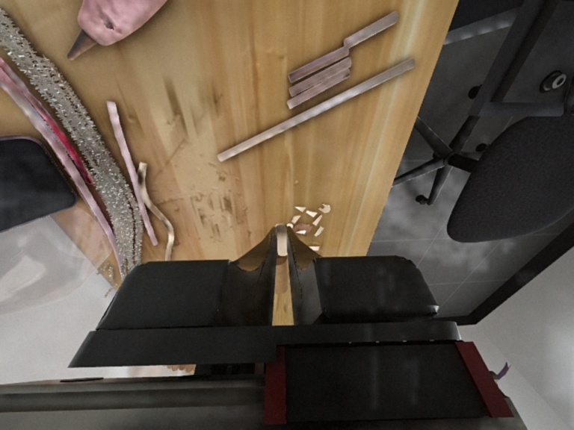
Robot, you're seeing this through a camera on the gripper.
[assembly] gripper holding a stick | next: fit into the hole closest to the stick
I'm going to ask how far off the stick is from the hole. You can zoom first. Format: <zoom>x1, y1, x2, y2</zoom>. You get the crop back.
<zoom>230, 210, 330, 310</zoom>
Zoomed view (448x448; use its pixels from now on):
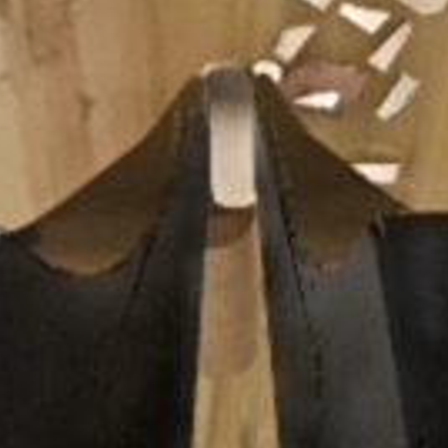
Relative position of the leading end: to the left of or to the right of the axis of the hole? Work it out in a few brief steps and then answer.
Leading end at [235, 203], hole at [210, 213]
Gap along the axis ≈ 10.2 mm
Pushed straight in, it lands at [237, 232]
Its miss has a component of 25.7 px to the right
Scale that way ≈ 4.04 px/mm
Offset = 25.7 / 4.04 = 6.4 mm
Answer: Right
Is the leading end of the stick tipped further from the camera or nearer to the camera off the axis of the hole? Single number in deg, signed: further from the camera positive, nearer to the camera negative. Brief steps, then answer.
Leading end at [235, 203]
50 mm back along its center line: [229, 93]
If it were straight, that would be at [227, 29]
The difference has a component of 51.4 px nearer to the camera
At about 3.07 px/mm, that's 51.4 / 3.07 = 16.7 mm
Its tail end leans asin(16.7 / 50) = 20° that way, so its leading end points further from the camera
Answer: 20
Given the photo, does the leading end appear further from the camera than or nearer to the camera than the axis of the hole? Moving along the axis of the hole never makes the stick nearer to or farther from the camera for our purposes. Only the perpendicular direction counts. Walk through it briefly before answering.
Leading end at [235, 203], hole at [210, 213]
Gap along the axis ≈ 10.2 mm
Pushed straight in, it lands at [237, 232]
Its miss has a component of 21.9 px nearer to the camera
Scale that way ≈ 3.09 px/mm
Offset = 21.9 / 3.09 = 7.1 mm
Answer: Nearer
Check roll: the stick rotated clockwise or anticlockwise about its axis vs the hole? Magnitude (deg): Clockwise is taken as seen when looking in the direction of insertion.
Clockwise, 3 degrees
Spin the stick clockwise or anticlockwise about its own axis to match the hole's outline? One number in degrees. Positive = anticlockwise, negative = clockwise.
3
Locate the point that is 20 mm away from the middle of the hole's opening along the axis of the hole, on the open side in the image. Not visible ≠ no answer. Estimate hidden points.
[205, 154]
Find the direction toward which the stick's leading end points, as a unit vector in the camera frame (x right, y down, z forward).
[0.01, 0.59, 0.80]
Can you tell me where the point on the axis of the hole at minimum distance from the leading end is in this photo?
[208, 183]
